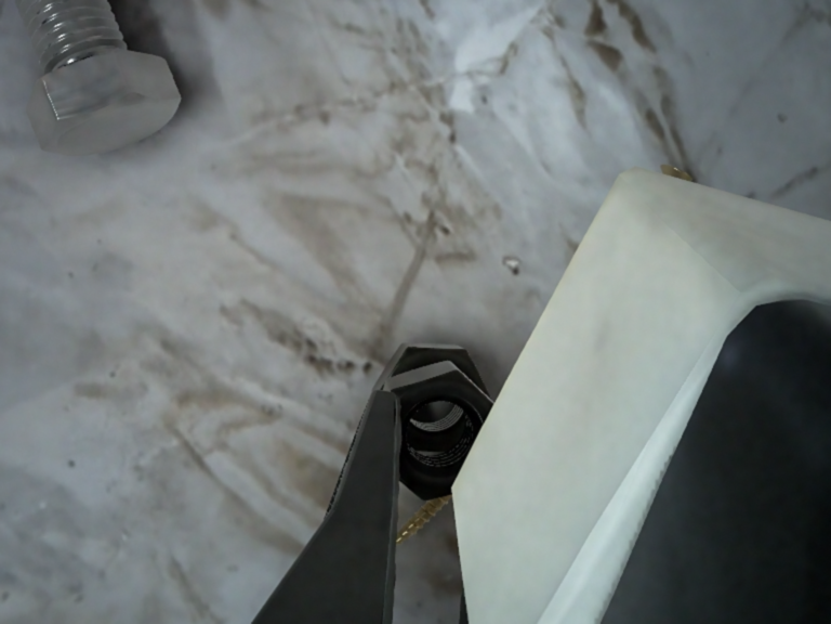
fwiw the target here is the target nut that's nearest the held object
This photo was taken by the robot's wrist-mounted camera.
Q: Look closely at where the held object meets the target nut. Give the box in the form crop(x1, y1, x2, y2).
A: crop(290, 300, 510, 520)
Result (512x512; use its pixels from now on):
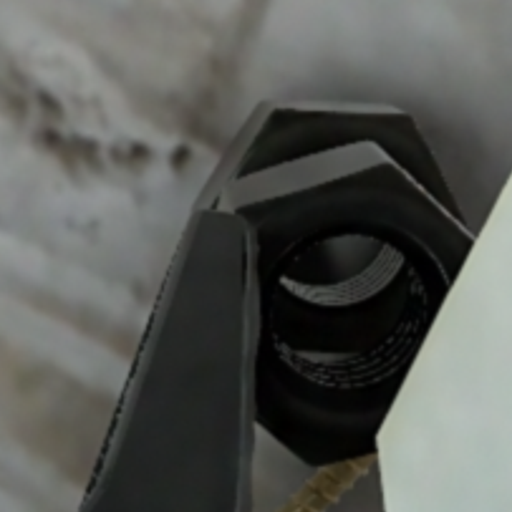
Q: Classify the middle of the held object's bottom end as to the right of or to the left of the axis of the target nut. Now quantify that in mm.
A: 2.1 mm left
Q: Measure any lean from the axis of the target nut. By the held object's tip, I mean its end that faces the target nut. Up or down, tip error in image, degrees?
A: Up 4°
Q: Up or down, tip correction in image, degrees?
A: Down 4°
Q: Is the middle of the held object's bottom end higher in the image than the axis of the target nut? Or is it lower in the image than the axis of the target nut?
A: Lower
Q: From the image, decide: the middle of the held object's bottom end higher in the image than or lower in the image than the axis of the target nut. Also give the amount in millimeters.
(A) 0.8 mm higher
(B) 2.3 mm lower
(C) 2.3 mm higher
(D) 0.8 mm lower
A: B
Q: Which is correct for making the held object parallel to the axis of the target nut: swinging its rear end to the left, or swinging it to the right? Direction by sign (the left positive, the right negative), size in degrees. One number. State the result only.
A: -1
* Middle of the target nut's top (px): [337, 234]
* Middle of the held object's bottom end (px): [331, 282]
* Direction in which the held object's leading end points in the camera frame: [-0.12, -0.11, 0.99]
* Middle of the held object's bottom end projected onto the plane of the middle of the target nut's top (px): [312, 261]
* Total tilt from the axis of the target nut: 4°
